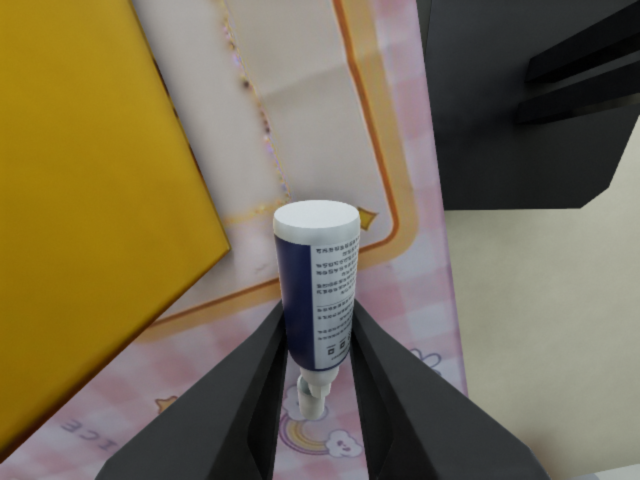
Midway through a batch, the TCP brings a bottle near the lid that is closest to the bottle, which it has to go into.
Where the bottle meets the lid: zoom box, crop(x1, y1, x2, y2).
crop(250, 300, 400, 450)
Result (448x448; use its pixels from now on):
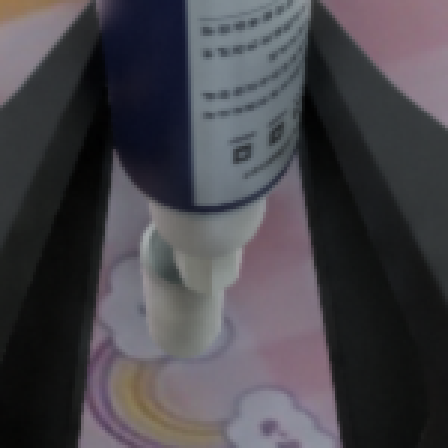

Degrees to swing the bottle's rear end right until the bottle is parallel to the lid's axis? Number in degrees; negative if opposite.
0.6
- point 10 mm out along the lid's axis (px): (182, 212)

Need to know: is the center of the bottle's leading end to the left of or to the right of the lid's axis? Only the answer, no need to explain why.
right
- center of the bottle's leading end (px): (208, 256)

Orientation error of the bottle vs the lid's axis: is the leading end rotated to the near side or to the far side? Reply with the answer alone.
far side

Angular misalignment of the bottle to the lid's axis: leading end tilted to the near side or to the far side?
far side
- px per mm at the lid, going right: 4.6
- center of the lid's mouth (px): (183, 246)
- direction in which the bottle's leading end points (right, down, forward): [0.01, 0.89, 0.46]
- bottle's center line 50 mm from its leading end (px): (205, 90)
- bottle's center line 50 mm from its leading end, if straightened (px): (206, 55)
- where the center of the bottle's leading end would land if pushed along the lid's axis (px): (209, 274)
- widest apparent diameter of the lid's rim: 72 px
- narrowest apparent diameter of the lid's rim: 68 px
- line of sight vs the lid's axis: 36.5°

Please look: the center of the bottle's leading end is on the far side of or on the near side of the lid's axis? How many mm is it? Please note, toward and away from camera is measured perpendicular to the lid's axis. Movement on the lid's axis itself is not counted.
near side, 6.1 mm

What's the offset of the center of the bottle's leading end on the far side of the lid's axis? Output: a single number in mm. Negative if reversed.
-6.1
